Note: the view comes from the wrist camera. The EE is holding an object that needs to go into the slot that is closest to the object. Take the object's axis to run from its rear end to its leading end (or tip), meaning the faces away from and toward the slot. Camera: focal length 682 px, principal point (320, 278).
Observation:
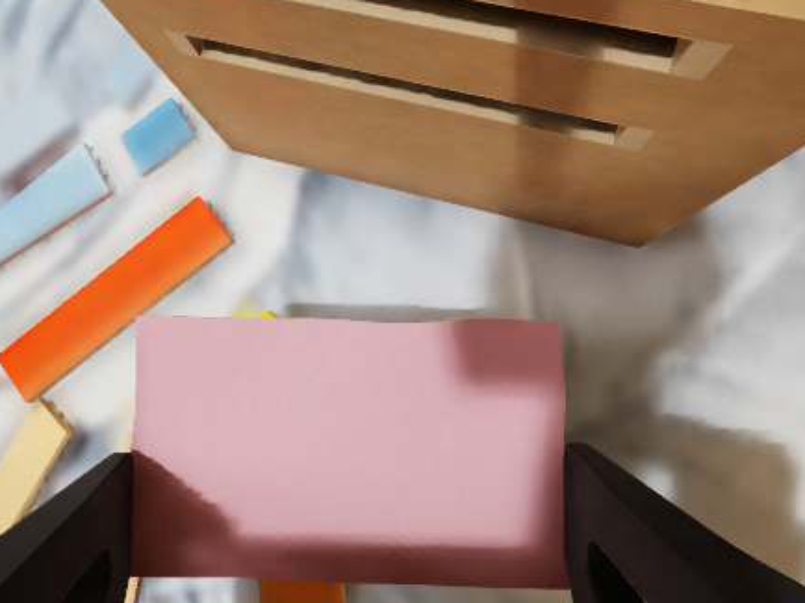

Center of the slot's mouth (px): (392, 88)
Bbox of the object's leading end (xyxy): [136, 315, 558, 317]
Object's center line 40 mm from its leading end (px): (343, 564)
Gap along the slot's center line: 39.5 mm
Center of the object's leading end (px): (344, 316)
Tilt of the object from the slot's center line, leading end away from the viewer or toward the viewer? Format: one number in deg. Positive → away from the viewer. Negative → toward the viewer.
-4
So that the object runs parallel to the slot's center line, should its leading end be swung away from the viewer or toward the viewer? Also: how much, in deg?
Away, 4 deg
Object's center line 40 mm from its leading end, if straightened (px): (274, 559)
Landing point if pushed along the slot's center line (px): (408, 92)
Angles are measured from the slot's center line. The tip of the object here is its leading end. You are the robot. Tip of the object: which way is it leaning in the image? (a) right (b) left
b
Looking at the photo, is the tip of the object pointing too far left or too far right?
It's pointing too far left.
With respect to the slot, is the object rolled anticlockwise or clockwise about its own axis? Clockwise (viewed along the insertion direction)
Clockwise
